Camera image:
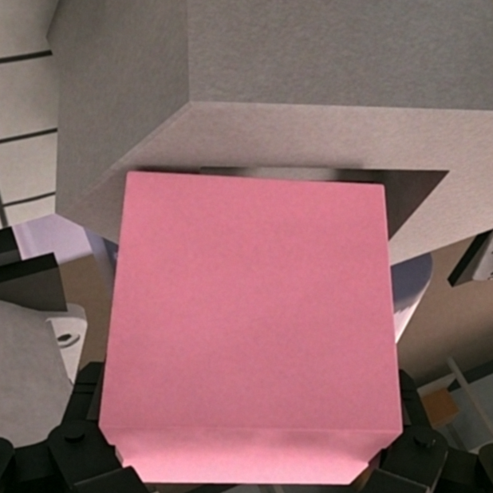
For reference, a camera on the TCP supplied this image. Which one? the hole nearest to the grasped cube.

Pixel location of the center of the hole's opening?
(306, 216)
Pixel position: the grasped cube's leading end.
(251, 239)
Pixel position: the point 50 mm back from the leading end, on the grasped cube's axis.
(248, 392)
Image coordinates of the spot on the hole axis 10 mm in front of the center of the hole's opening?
(308, 244)
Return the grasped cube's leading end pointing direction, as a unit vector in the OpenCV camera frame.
[-0.01, -0.90, 0.43]
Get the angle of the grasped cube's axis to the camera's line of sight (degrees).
61.0°
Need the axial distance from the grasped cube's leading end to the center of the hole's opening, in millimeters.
10.1 mm
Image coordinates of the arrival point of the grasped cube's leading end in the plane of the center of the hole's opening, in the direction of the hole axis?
(249, 209)
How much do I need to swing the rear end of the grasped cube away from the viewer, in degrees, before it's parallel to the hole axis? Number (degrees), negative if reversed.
9.6
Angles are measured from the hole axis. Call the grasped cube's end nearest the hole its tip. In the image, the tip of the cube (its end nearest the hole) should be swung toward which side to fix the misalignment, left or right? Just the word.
left
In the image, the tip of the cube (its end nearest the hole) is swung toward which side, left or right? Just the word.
right
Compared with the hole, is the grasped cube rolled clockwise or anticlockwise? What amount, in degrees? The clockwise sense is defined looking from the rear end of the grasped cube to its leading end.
Anticlockwise, 3.0°
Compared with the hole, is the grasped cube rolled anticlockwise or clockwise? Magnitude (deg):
Anticlockwise, 3.0°
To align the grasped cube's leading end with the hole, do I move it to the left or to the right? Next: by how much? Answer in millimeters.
Right, 18.2 mm
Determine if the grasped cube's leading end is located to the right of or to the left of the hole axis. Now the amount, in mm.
Left, 18.2 mm
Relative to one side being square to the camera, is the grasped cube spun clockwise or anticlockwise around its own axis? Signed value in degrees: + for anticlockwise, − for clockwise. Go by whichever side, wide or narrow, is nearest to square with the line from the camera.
-2.5
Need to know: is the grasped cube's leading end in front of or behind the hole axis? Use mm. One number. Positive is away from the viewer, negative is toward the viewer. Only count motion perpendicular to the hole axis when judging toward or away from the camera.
-8.4
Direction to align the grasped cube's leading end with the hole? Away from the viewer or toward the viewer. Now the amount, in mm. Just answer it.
Away, 8.4 mm
